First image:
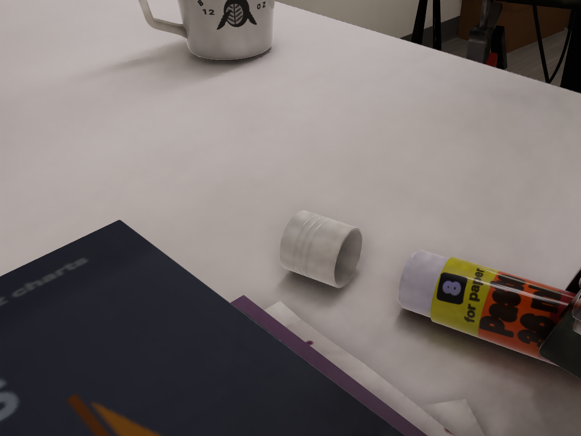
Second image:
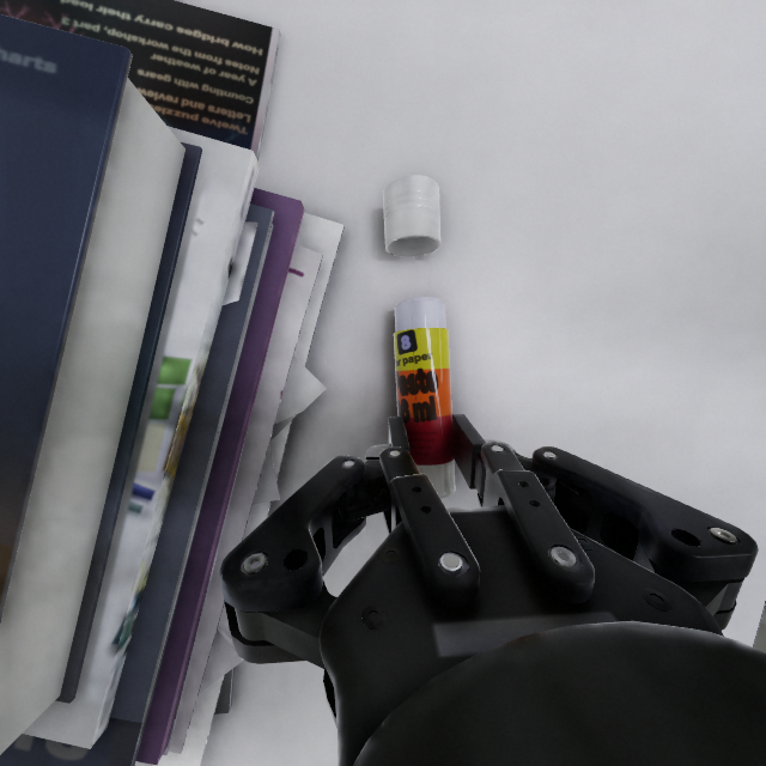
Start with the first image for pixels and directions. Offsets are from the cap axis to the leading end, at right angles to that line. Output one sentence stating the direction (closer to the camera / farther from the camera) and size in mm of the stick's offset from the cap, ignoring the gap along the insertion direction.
The stick is 3.0 mm farther from the camera.
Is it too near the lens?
No
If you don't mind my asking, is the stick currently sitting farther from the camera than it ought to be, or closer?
farther
